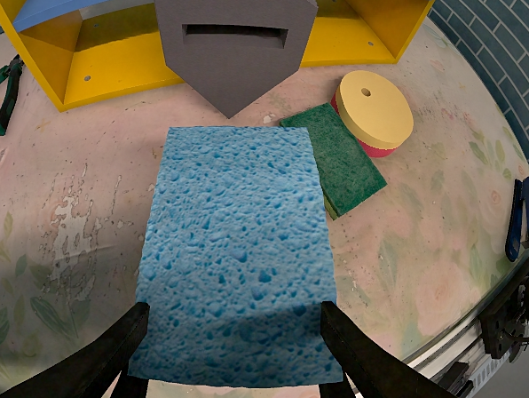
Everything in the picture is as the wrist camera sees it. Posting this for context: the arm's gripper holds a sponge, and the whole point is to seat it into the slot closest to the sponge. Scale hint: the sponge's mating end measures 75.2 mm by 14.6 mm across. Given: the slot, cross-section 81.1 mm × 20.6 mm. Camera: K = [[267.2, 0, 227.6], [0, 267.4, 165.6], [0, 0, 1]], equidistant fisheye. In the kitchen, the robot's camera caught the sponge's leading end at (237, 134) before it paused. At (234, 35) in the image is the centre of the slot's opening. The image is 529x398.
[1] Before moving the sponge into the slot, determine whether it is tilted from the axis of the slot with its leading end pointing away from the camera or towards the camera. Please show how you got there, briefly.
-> If it were straight, the sponge would be seen about 58° from end-on
It's seen about 45° from end-on
Its tail end leans 58 - 45 = 13° towards the camera, so its leading end points away from the camera
So: away

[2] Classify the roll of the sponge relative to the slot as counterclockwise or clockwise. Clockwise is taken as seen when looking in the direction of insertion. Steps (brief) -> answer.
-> Across its leading end, its midline runs from (171, 134) to (304, 135)
Matched to the slot, that would run from (170, 131) to (303, 138)
So it's rolled about 4° counterclockwise
So: counterclockwise

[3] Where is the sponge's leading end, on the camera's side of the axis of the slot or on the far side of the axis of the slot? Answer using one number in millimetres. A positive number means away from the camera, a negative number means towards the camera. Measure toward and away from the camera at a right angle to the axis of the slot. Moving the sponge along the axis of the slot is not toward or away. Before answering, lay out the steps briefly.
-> Leading end at (237, 134), slot at (234, 35)
Gap along the axis ≈ 94.3 mm
Pushed straight in, it lands at (237, 31)
Its miss has a component of 4.3 px towards the camera
Scale that way ≈ 1.01 px/mm
Offset = 4.3 / 1.01 = 4.3 mm
So: -4.3

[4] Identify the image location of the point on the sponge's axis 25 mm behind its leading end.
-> (237, 170)

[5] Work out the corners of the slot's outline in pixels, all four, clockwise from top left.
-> (181, 24), (288, 29), (283, 48), (183, 44)

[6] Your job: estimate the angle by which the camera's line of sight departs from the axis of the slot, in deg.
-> 37

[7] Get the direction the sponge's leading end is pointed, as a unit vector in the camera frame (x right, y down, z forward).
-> [0.03, -0.79, 0.62]

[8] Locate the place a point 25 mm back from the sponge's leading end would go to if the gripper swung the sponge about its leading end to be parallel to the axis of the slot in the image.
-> (237, 176)

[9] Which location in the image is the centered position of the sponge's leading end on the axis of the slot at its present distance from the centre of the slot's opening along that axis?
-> (234, 138)
